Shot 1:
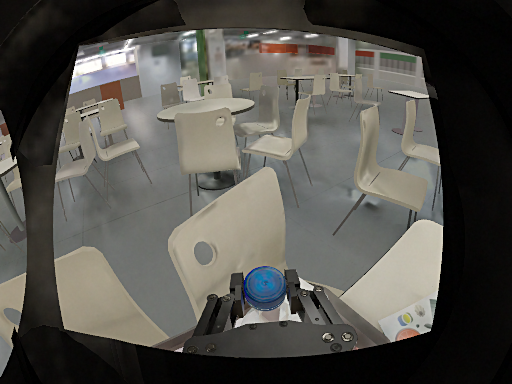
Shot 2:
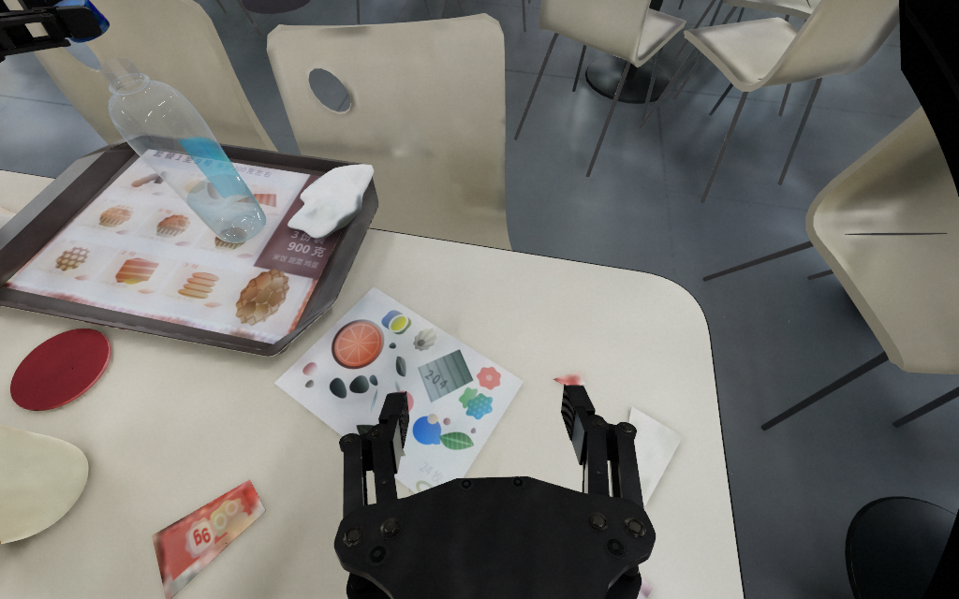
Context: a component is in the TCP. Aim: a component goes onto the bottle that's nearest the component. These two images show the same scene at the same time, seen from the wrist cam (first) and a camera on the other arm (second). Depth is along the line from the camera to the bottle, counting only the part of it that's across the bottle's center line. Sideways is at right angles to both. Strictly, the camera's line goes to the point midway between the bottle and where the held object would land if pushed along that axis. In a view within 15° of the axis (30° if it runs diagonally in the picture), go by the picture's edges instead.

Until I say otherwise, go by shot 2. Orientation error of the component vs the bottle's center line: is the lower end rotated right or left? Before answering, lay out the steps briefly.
Lower end at (90, 31)
10 mm back along its center line: (77, 17)
If it were straight, that would be at (78, 16)
The difference has a component of 1.9 px left
At about 1.49 px/mm, that's 1.9 / 1.49 = 1.3 mm
Its tail end leans asin(1.3 / 10) = 7° that way, so its lower end points right
Answer: Right
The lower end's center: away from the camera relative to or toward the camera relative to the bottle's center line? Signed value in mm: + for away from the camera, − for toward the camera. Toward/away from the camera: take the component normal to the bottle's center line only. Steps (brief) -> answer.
Shot 2: lower end at (90, 31), bottle at (115, 65)
Shot 1: lower end at (265, 293), bottle at (273, 309)
Let g be the gap along the axis, d the offset away from shot 2's camera, and s the offset to the right in shot 2
s ≈ 1.5 mm
In shot 2 it looks 23.9 mm out along the axis: 0.93 g + 0.36 d = 23.9
In shot 1 it looks -6.7 mm across the axis (right is positive): -1.0 d - 0.04 s = -6.7
Solving: g = 23.1 mm, d = 6.6 mm
Answer: 6.6
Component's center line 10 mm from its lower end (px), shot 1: (265, 287)
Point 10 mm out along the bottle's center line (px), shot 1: (273, 303)
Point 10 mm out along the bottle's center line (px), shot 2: (104, 52)
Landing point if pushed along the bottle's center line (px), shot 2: (114, 61)
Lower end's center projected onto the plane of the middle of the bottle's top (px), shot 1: (265, 308)
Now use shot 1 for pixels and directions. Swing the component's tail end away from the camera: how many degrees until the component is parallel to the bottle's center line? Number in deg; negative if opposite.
7
